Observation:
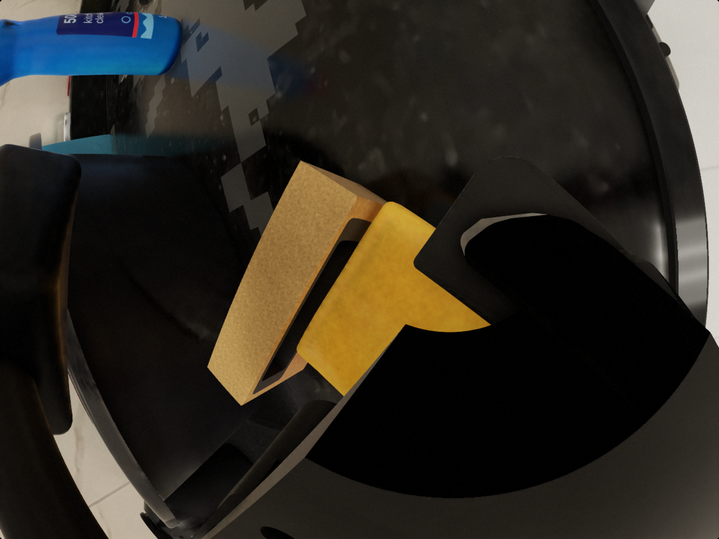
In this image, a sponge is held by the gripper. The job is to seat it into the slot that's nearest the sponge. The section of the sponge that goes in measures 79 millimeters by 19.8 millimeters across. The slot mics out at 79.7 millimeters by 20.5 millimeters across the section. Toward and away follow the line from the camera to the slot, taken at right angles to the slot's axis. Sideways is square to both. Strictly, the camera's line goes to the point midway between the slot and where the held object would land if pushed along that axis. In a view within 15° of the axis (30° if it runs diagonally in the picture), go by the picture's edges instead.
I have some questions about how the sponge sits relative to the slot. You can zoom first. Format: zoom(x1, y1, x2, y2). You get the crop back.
zoom(140, 40, 540, 440)
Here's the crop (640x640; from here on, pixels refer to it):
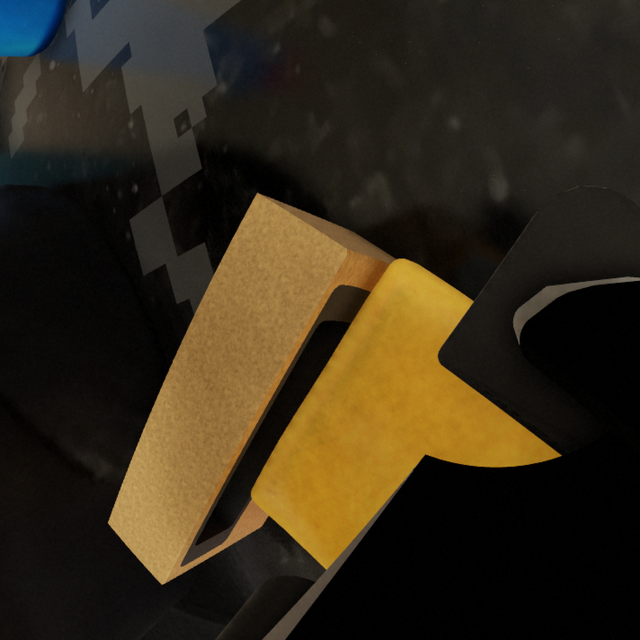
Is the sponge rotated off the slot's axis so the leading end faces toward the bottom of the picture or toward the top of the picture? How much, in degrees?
2 deg up
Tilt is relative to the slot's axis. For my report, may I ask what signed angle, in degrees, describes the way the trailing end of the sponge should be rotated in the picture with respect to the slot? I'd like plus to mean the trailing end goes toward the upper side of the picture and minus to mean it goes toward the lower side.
+2°
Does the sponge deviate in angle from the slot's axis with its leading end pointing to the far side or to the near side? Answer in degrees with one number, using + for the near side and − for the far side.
-3
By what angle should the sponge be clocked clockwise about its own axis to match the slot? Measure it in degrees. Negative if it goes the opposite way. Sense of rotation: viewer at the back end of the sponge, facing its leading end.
-1
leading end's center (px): (328, 383)
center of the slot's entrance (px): (267, 443)
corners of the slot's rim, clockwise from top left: (320, 320), (356, 321), (232, 526), (192, 548)
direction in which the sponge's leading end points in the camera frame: [-0.73, -0.58, 0.35]
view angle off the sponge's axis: 69 deg
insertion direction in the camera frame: [-0.76, -0.58, 0.29]
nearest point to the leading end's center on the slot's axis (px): (275, 450)
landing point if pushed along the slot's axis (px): (319, 376)
